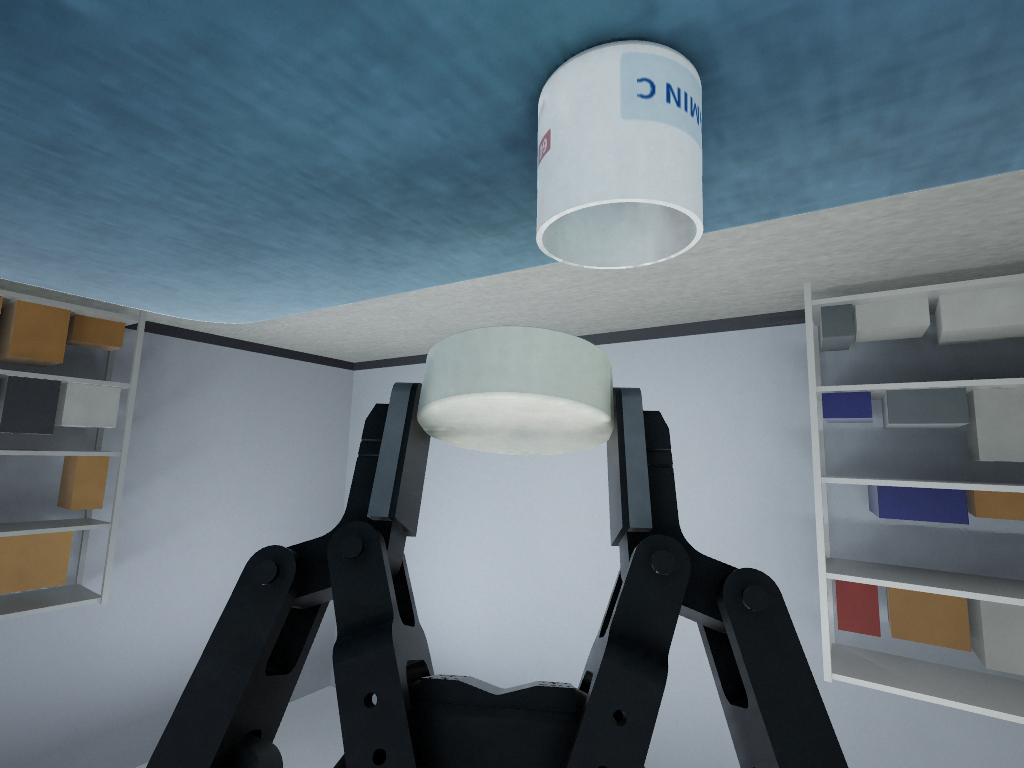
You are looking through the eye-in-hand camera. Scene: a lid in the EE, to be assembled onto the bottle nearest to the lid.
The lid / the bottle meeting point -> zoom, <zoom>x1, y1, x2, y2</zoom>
<zoom>190, 0, 800, 610</zoom>
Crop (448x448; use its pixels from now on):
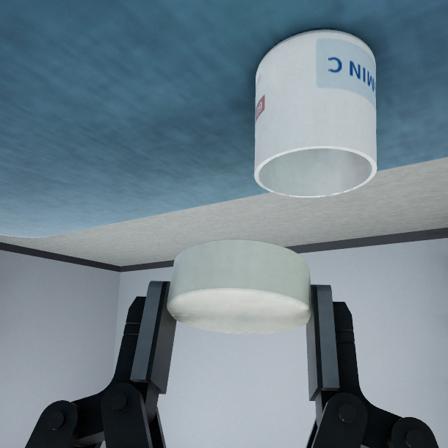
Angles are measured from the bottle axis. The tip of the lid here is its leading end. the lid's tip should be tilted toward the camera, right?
yes
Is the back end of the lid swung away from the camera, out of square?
No
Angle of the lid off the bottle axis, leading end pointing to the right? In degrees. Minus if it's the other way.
-0.2
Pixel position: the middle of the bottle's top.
(313, 175)
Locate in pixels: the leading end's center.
(241, 270)
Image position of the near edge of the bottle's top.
(320, 145)
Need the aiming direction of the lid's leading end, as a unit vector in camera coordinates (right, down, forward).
[0.05, -0.93, 0.37]
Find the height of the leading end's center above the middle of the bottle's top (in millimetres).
40.2
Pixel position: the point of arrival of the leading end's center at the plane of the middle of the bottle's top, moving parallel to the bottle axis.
(244, 174)
